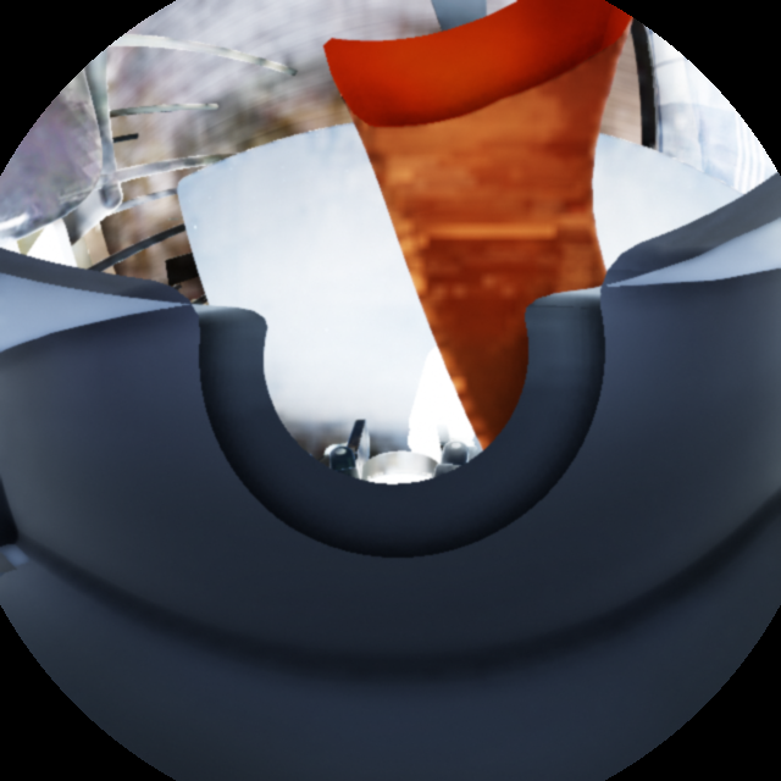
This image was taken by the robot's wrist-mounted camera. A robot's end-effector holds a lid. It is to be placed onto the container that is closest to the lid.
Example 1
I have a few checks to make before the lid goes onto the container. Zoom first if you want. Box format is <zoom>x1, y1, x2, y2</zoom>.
<zoom>260, 350, 480, 570</zoom>
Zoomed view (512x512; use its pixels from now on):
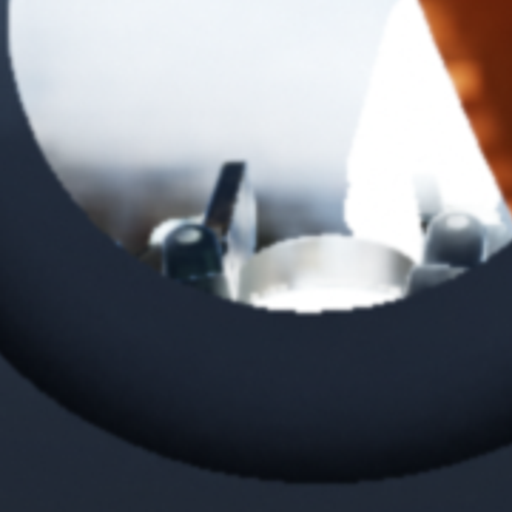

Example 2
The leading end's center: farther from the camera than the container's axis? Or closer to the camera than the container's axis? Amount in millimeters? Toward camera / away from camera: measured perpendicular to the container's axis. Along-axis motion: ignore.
closer, 0.2 mm

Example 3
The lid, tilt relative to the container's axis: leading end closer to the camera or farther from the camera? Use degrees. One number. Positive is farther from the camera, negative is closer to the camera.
-4

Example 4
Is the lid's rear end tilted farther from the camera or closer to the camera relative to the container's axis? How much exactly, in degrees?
farther, 4°

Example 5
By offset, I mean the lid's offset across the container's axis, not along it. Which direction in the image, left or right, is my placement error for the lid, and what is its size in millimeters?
Left, 17.3 mm

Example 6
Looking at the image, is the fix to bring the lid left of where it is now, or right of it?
The fix is to bring it right.

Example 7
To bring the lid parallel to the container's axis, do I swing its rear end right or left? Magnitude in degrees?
left, 14°

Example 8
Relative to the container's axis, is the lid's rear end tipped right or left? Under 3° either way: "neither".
right

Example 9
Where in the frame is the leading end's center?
(329, 285)

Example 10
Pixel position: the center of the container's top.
(417, 220)

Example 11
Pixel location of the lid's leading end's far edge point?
(321, 325)

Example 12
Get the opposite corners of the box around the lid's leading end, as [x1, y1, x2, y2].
[235, 234, 422, 326]

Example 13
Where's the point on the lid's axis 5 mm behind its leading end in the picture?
(329, 304)

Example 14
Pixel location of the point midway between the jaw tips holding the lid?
(328, 188)

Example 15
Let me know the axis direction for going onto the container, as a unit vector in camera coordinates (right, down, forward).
[0.25, -0.63, 0.74]

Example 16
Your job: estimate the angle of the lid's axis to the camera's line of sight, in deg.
61°

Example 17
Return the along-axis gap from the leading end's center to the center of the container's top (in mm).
25.7 mm

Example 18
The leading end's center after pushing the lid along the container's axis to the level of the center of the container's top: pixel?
(352, 205)
